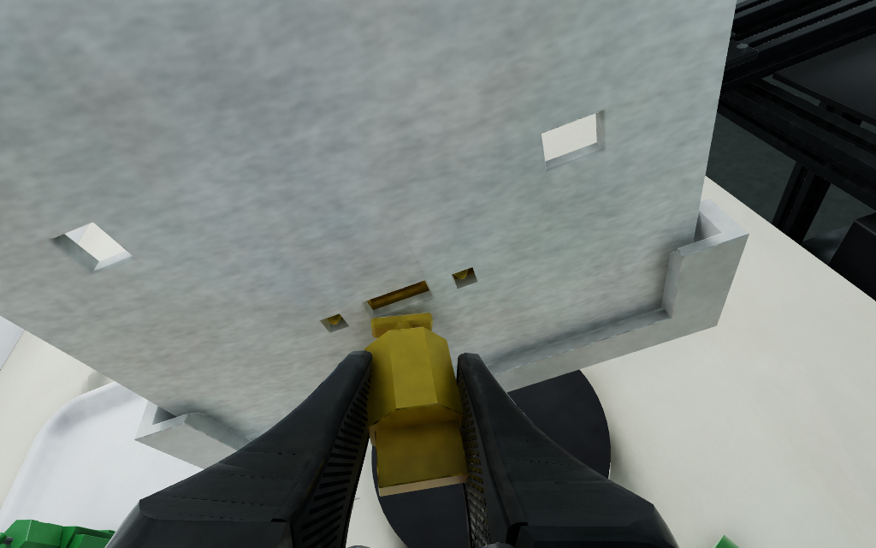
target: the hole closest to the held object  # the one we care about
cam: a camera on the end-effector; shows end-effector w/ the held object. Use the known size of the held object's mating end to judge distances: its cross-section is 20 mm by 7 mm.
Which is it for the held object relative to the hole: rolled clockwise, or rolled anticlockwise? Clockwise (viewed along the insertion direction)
clockwise
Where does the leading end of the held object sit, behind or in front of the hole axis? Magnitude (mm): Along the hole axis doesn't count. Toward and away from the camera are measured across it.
6.2 mm behind
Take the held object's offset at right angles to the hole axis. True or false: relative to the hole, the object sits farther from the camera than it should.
True
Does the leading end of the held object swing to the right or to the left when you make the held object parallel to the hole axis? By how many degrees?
0°
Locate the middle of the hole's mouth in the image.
(398, 301)
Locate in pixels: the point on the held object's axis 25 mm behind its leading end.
(410, 385)
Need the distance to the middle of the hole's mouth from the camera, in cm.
13.6 cm
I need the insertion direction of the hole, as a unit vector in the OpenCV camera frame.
[-0.17, -0.67, 0.72]
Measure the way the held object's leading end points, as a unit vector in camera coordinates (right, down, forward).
[-0.17, -0.68, 0.71]
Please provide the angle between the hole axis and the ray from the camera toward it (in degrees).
47
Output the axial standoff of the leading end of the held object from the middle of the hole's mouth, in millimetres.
2.9
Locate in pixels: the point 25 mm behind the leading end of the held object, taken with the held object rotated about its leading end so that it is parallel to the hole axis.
(410, 385)
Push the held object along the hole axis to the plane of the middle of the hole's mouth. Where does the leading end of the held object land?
(400, 313)
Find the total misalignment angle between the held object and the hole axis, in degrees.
1
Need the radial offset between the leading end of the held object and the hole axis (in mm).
6.2
